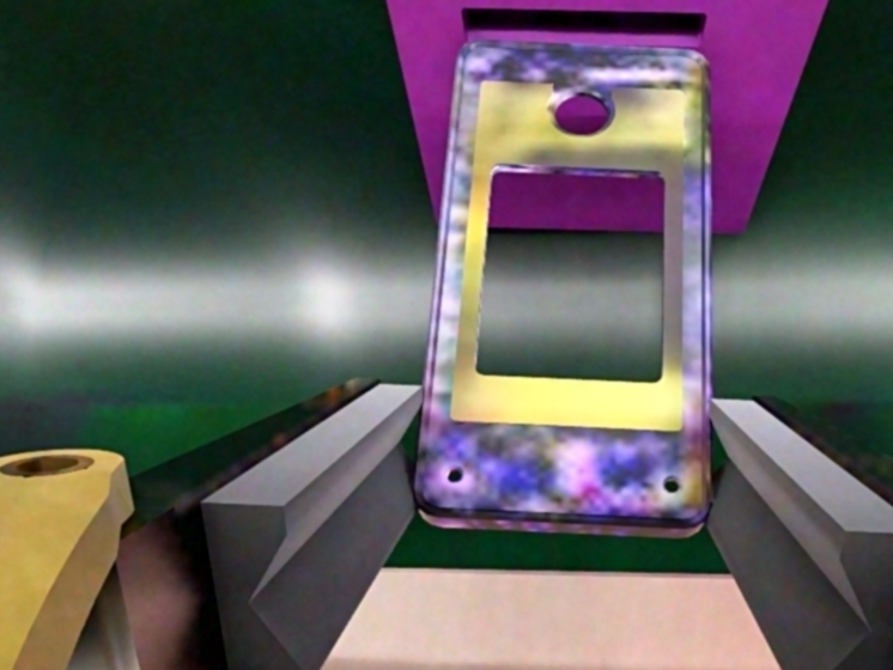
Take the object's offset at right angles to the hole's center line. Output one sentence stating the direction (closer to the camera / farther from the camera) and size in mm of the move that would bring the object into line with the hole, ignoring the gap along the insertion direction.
Move it 5 mm farther from the camera.
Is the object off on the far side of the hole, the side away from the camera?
No
